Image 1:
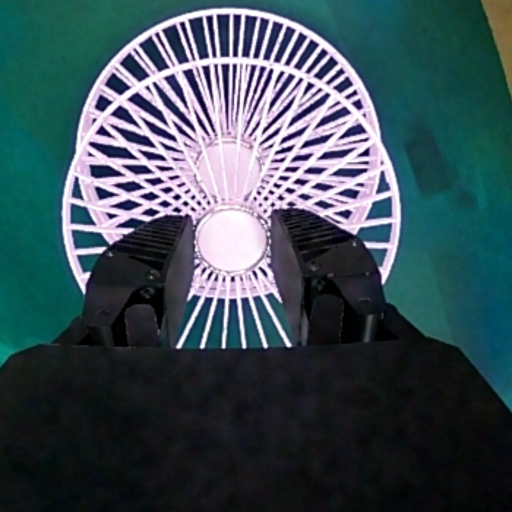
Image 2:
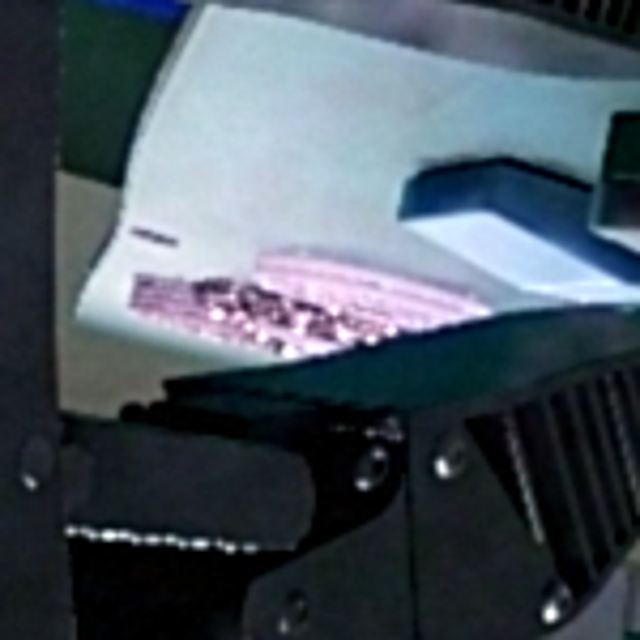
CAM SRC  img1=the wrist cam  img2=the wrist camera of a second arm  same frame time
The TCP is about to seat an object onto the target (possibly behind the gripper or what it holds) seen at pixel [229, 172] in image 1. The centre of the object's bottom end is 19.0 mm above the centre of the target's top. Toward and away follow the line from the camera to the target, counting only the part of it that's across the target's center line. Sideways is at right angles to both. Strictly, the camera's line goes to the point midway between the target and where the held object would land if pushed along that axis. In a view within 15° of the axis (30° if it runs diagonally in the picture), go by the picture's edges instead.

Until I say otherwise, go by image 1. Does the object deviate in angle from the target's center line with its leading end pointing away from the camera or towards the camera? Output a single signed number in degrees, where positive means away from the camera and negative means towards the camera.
5

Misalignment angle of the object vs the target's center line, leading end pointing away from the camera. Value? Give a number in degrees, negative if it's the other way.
5

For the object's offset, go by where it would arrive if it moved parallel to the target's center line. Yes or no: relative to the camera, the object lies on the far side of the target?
Yes

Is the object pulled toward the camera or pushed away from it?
pushed

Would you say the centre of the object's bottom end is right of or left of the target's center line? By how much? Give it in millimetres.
0.5 mm right
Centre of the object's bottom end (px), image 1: (231, 230)
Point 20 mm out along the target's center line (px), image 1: (229, 189)
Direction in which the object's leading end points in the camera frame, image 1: [0.02, -0.35, 0.94]
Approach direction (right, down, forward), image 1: [0.01, -0.43, 0.90]
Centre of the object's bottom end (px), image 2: (380, 351)
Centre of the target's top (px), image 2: (367, 315)
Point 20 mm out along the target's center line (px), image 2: (361, 350)
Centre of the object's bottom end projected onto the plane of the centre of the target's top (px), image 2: (386, 317)
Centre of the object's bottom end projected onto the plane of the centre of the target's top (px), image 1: (231, 211)

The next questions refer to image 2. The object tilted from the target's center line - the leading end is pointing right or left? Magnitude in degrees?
3 degrees right
